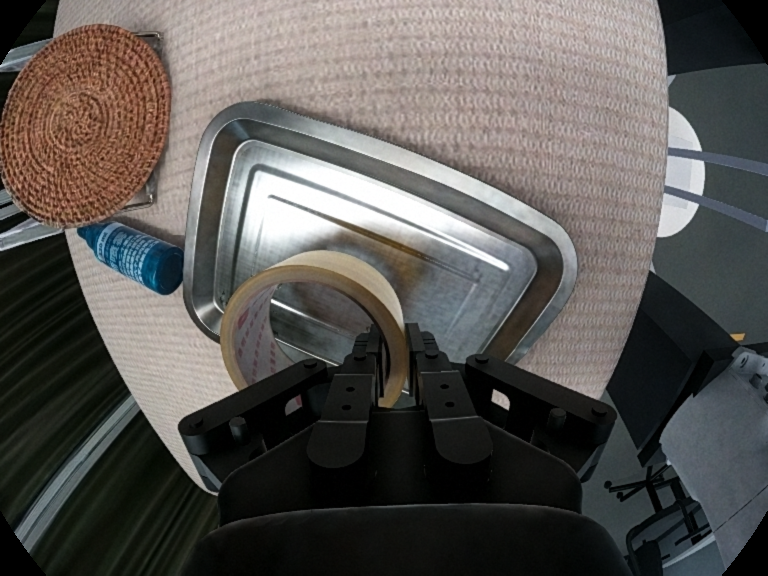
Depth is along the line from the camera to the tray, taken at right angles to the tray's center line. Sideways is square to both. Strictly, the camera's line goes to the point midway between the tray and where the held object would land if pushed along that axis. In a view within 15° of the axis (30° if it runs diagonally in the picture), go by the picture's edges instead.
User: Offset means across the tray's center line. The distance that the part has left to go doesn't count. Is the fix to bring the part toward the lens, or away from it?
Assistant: Toward the lens, 17.6 mm.

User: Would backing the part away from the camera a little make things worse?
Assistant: Yes

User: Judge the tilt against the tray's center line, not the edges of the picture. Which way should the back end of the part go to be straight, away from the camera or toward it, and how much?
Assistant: Away from the camera, 14 degrees.
